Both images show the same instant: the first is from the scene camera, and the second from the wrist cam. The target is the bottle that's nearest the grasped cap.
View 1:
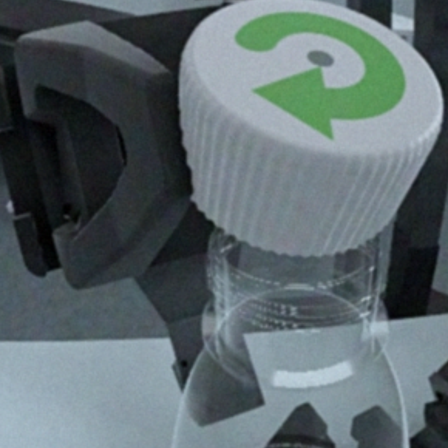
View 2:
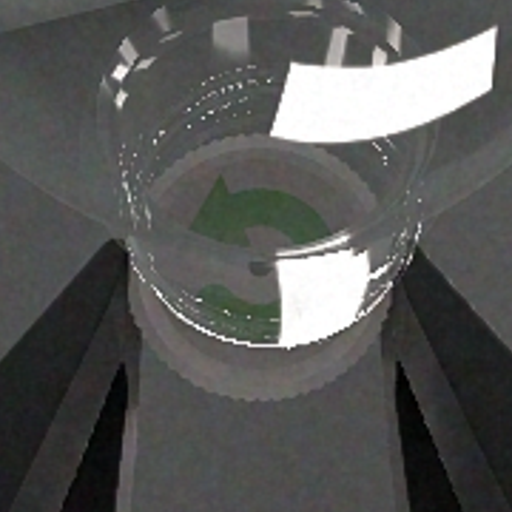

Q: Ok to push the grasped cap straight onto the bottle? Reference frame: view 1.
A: Not yet. Tilt the grasped cap's back end 11.4 degrees left and 24.9 degrees away from the camera, pivoting on its leading end. Shift the grasped cap 0.7 mm right and 2.1 mm away from the camera. Then guide it straight on.

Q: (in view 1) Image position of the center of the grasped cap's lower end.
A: x=292, y=157

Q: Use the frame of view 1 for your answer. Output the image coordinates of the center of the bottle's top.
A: x=297, y=236

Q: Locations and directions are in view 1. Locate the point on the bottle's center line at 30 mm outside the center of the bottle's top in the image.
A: x=295, y=38

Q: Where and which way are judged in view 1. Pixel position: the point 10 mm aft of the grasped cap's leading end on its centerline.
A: x=307, y=104

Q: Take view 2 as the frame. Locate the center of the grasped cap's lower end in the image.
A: x=259, y=267

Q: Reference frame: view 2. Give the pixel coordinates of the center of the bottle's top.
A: x=271, y=222

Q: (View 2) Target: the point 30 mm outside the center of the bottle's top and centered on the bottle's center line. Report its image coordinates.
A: x=275, y=331

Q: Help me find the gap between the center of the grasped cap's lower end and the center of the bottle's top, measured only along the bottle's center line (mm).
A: 13.9

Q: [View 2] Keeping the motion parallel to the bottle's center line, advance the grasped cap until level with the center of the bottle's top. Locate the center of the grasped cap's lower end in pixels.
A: x=255, y=209

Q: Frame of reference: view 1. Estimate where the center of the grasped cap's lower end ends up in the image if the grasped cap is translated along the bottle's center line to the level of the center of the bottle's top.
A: x=292, y=243

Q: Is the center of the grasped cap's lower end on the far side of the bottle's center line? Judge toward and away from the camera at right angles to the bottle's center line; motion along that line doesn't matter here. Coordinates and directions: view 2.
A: yes

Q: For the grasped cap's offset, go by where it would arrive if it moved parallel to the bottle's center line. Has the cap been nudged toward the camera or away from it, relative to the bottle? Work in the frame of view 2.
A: Away from it
